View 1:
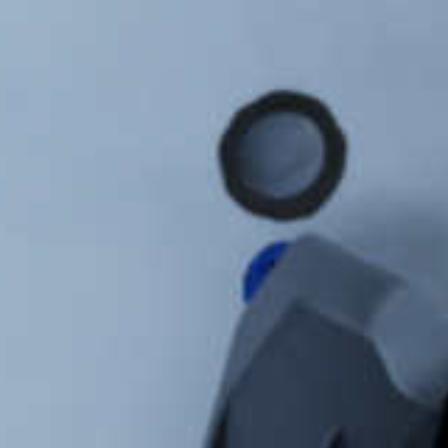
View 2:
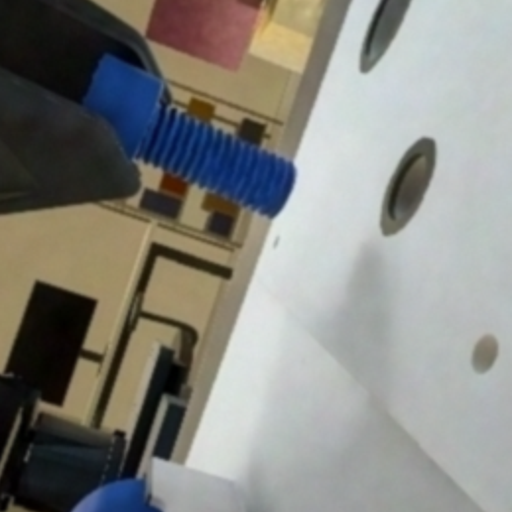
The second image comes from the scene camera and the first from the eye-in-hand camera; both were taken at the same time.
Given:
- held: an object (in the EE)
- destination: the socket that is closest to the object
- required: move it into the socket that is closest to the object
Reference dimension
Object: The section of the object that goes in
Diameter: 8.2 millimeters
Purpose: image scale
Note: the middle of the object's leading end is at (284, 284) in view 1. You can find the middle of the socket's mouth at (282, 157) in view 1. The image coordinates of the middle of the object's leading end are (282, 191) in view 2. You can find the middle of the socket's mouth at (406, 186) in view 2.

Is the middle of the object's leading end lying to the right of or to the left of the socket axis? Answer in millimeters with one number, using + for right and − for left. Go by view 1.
-3

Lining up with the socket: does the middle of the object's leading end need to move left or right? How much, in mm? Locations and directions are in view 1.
right, 3 mm

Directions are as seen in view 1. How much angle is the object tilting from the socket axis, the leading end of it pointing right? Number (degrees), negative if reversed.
-2

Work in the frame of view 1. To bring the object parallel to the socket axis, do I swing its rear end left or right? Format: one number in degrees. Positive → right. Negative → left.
-2

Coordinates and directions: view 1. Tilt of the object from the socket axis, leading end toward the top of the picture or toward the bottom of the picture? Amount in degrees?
down, 7°

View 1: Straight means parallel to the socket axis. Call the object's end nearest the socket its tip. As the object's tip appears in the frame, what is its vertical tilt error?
Tip tilted down

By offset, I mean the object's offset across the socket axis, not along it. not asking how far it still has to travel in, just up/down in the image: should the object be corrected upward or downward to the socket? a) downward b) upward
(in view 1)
b

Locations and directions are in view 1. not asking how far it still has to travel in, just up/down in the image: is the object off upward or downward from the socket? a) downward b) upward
a
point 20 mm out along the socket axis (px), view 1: (333, 213)
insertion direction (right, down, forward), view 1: [-0.18, -0.22, 0.96]
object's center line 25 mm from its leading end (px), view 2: (109, 113)
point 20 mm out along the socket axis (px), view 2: (256, 132)
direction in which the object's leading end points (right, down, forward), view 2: [0.90, 0.37, 0.22]
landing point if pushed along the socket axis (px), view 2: (371, 223)
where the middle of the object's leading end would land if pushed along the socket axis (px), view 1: (255, 243)

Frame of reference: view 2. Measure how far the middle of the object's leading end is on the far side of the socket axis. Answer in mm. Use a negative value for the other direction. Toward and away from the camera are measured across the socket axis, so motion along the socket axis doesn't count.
7

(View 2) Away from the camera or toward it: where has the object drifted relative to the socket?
Away from it
